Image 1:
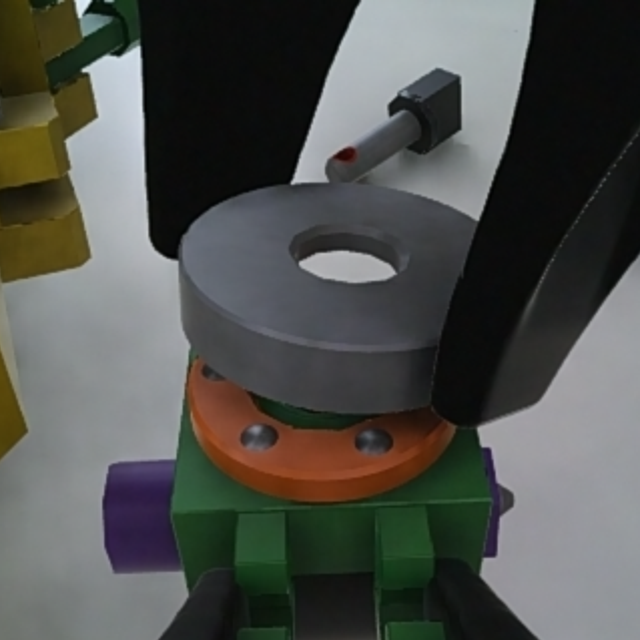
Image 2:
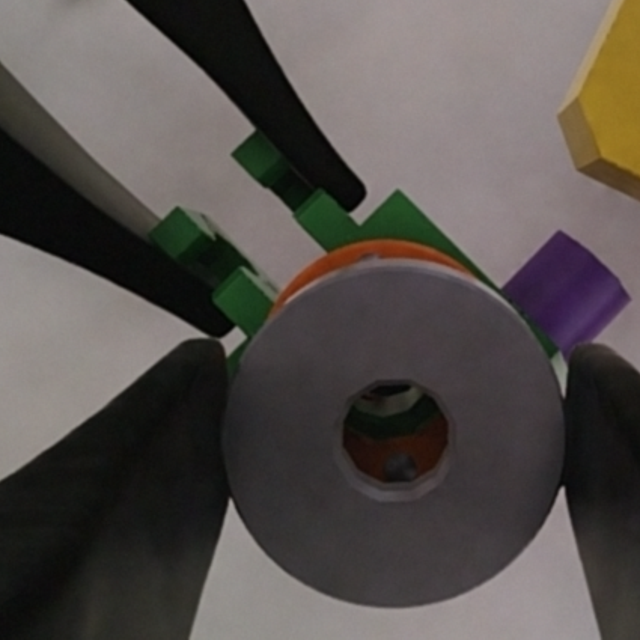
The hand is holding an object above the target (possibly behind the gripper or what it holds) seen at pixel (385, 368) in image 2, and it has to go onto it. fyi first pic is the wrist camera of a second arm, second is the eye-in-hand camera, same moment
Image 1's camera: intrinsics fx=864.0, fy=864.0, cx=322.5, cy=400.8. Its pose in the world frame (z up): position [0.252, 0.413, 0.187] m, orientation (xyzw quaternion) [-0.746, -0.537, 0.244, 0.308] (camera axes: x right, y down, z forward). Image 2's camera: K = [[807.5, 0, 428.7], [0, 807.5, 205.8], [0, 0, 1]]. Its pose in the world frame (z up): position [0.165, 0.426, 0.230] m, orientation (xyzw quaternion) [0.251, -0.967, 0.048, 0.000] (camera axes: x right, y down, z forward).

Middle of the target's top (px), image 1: (322, 368)
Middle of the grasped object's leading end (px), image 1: (343, 315)
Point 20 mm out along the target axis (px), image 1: (317, 252)
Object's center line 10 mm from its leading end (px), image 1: (349, 254)
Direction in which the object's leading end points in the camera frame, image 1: [-0.06, 0.79, 0.61]
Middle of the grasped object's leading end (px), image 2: (396, 416)
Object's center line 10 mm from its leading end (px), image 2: (395, 439)
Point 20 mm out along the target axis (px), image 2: (380, 384)
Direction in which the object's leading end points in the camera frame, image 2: [-0.02, -0.05, 1.00]
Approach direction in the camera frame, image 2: [-0.02, 0.09, 1.00]
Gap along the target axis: 5.0 mm
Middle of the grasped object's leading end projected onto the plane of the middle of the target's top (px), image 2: (396, 411)
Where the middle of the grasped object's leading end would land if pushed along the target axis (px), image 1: (344, 341)
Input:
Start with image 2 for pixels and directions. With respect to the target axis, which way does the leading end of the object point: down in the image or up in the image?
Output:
Up
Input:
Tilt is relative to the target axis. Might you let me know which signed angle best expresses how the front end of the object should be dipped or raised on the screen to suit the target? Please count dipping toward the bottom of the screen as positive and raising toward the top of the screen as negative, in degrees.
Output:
+8°
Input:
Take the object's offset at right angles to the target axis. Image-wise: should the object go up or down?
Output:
Up
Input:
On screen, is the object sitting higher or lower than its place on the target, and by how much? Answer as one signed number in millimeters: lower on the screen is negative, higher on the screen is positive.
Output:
-6.5 mm
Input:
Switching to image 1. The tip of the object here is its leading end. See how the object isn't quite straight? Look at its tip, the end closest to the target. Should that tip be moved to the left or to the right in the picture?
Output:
Right
